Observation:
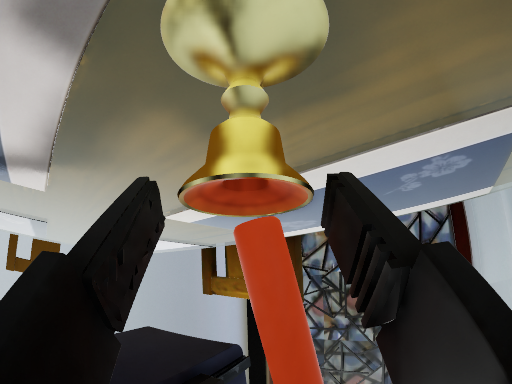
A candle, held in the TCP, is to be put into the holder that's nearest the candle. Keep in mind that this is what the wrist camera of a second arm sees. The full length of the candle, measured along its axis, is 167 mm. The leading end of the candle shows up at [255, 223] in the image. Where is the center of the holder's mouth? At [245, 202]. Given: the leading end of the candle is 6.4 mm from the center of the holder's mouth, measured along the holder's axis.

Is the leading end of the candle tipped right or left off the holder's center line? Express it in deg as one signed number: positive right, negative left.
-13
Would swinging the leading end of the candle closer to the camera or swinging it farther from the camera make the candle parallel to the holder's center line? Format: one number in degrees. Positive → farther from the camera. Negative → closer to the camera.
0
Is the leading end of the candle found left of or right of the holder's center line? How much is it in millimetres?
right, 2.3 mm
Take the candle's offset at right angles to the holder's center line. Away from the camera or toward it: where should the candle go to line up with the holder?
Away from it
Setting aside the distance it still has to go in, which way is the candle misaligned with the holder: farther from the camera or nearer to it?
Nearer
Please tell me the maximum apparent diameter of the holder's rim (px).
120 px
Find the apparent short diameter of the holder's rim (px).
35 px
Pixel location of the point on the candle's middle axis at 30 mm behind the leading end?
[288, 344]
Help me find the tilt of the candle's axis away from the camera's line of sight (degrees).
79°
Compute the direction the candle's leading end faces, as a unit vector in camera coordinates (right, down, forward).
[-0.25, -0.92, 0.31]
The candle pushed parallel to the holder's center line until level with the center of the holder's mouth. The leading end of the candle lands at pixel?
[255, 197]
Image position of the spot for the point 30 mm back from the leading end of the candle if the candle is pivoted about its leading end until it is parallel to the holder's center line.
[259, 348]
